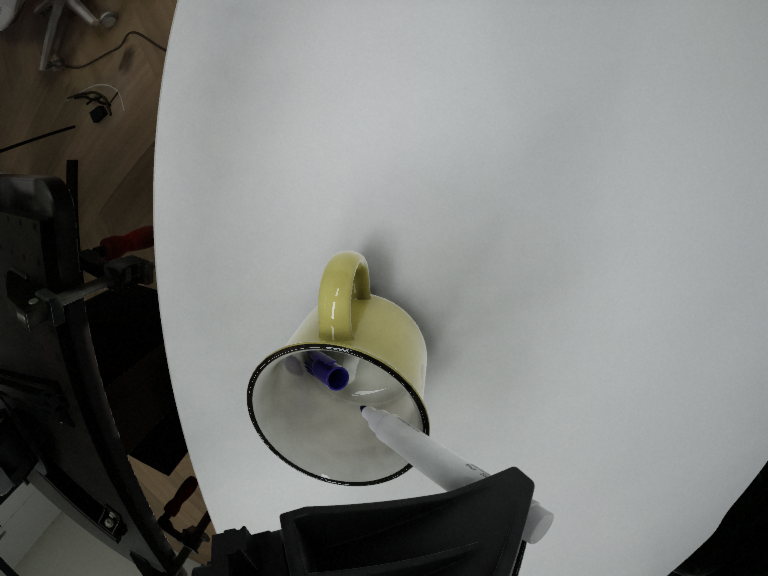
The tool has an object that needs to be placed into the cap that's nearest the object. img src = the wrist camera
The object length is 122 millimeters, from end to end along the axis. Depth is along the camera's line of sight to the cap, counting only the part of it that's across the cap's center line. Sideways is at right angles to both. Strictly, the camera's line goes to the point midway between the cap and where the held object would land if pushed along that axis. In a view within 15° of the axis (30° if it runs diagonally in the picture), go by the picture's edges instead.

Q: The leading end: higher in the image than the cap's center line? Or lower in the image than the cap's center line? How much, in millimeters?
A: Lower, 5.7 mm
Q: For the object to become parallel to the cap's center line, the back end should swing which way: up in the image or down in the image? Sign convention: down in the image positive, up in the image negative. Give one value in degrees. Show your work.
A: Leading end at [361, 406]
50 mm back along its center line: [413, 446]
If it were straight, that would be at [416, 444]
The difference has a component of 2.5 px down in the image
At about 2.17 px/mm, that's 2.5 / 2.17 = 1.2 mm
Its back end leans asin(1.2 / 50) = 1° that way, so its leading end points up in the image
So: -1
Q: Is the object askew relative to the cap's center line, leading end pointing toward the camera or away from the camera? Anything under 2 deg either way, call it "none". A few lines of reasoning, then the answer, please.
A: Leading end at [361, 406]
50 mm back along its center line: [413, 446]
If it were straight, that would be at [416, 444]
The difference has a component of 1.7 px toward the camera
At about 1.44 px/mm, that's 1.7 / 1.44 = 1.2 mm
Its back end leans asin(1.2 / 50) = 1° that way, so its leading end points away from the camera
So: none
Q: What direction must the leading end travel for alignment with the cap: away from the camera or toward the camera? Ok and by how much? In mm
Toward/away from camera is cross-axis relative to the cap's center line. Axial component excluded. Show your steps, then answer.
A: Leading end at [361, 406], cap at [338, 379]
Gap along the axis ≈ 26.5 mm
Pushed straight in, it lands at [339, 391]
Its miss has a component of 8.6 px away from the camera
Scale that way ≈ 1.35 px/mm
Offset = 8.6 / 1.35 = 6.4 mm
So: Toward, 6.4 mm
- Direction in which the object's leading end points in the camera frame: [-0.53, -0.09, 0.85]
